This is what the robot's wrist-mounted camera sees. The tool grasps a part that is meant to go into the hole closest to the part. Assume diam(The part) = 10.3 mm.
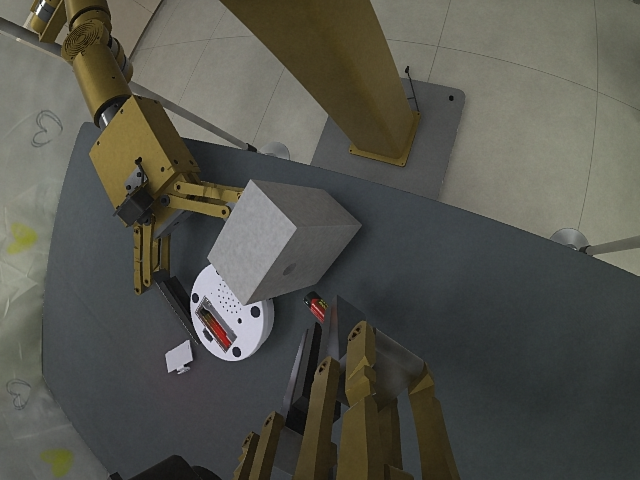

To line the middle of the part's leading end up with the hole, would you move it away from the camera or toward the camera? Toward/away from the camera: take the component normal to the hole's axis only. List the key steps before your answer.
Leading end at (308, 295), hole at (289, 269)
Gap along the axis ≈ 20.1 mm
Pushed straight in, it lands at (288, 273)
Its miss has a component of 2.1 px away from the camera
Scale that way ≈ 0.55 px/mm
Offset = 2.1 / 0.55 = 3.8 mm
Answer: Toward

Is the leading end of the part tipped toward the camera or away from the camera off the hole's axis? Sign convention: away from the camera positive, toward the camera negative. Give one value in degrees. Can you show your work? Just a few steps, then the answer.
If it were straight, the part would be seen about 75° from end-on
It's seen about 65° from end-on
Its tail end leans 75 - 65 = 10° toward the camera, so its leading end points away from the camera
Answer: 10

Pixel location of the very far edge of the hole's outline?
(291, 271)

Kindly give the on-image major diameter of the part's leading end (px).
16

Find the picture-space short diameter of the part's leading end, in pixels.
7

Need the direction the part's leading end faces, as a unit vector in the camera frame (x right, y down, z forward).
[-0.63, -0.59, 0.50]

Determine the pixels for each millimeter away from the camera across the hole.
0.6

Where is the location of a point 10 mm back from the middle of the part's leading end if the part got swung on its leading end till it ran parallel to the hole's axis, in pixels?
(318, 307)
